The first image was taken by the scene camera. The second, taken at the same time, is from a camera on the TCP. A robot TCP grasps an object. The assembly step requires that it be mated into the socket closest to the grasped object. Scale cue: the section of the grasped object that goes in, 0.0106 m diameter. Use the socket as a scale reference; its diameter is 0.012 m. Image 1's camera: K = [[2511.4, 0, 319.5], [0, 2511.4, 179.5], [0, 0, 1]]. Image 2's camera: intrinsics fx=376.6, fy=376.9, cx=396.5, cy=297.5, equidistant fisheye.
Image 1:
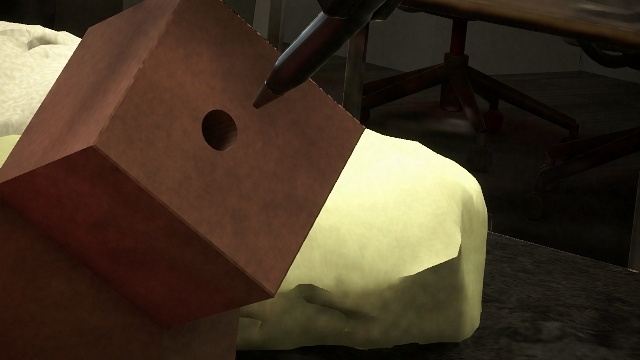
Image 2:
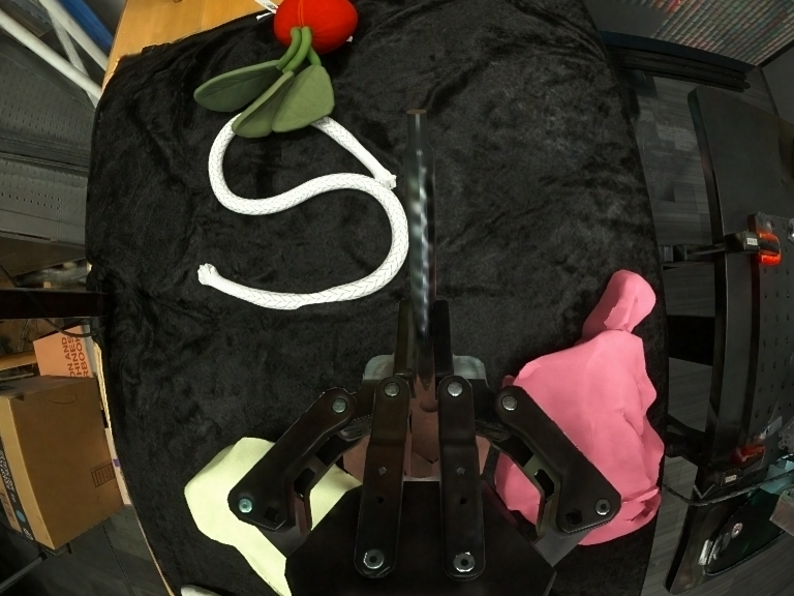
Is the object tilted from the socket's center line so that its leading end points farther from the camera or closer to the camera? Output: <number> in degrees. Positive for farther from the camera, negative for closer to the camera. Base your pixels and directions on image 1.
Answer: -11
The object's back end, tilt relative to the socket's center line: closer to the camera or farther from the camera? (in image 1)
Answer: Farther
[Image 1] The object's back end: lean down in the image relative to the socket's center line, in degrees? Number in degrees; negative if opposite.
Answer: -18
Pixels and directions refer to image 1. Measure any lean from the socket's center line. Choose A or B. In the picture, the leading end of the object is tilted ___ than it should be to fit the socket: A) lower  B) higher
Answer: A
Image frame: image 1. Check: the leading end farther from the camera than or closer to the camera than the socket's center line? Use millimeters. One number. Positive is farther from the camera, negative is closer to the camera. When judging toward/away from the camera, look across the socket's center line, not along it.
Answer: 4.3
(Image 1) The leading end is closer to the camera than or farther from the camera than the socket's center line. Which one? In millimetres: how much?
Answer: Farther, 4.3 mm
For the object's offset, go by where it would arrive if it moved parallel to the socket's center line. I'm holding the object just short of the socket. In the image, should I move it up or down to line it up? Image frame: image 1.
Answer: down
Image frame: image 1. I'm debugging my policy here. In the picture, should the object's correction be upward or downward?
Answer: Downward
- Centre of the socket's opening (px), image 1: [219, 130]
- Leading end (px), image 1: [255, 105]
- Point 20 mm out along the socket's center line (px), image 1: [258, 115]
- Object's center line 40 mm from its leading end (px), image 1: [336, 24]
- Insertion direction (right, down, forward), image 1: [-0.57, 0.19, 0.80]
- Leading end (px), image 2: [426, 389]
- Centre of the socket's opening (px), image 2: [429, 406]
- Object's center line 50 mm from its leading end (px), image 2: [424, 327]
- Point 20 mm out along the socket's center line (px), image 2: [433, 377]
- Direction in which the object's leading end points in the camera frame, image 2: [0.07, 0.73, 0.68]
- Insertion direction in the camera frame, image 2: [-0.04, 0.92, 0.39]
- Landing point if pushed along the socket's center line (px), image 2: [424, 409]
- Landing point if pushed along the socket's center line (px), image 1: [227, 116]
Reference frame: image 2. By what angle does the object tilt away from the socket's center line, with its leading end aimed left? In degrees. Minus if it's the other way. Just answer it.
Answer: -4
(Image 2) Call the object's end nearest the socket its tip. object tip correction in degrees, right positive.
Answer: -4
